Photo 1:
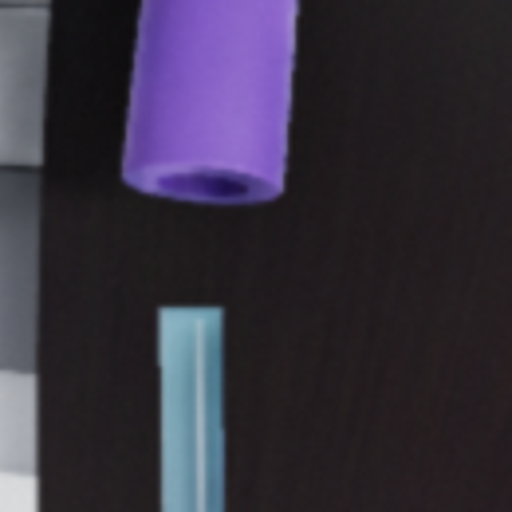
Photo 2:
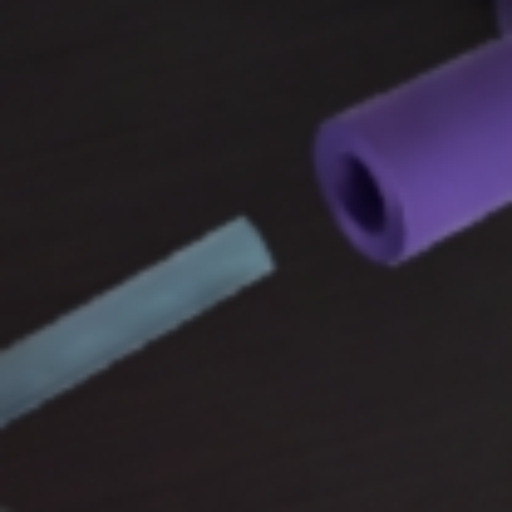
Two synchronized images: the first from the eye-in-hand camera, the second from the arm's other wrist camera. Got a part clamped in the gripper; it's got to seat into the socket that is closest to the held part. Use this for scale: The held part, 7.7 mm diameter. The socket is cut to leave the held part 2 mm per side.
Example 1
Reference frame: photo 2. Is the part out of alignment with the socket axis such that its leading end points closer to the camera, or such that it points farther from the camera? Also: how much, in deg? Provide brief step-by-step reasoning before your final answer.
If it were straight, the part would be seen about 68° from end-on
It's seen about 74° from end-on
Its rear end leans 74 - 68 = 6° farther from the camera, so its leading end points closer to the camera
Answer: 6° closer
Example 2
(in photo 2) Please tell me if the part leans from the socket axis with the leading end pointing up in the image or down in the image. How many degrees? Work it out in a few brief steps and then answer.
Leading end at (254, 244)
30 mm back along its center line: (44, 364)
If it were straight, that would be at (41, 350)
The difference has a component of 14.3 px down in the image
At about 8.44 px/mm, that's 14.3 / 8.44 = 1.7 mm
Its rear end leans asin(1.7 / 30) = 3° that way, so its leading end points up in the image
Answer: 3° up
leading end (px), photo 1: (191, 308)
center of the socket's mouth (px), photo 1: (202, 185)
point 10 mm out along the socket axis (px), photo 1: (194, 263)
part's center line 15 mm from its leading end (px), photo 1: (192, 427)
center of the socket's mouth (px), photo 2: (358, 193)
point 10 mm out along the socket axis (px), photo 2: (294, 225)
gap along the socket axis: 15.7 mm
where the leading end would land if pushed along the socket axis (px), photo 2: (356, 192)
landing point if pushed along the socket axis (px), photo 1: (202, 186)
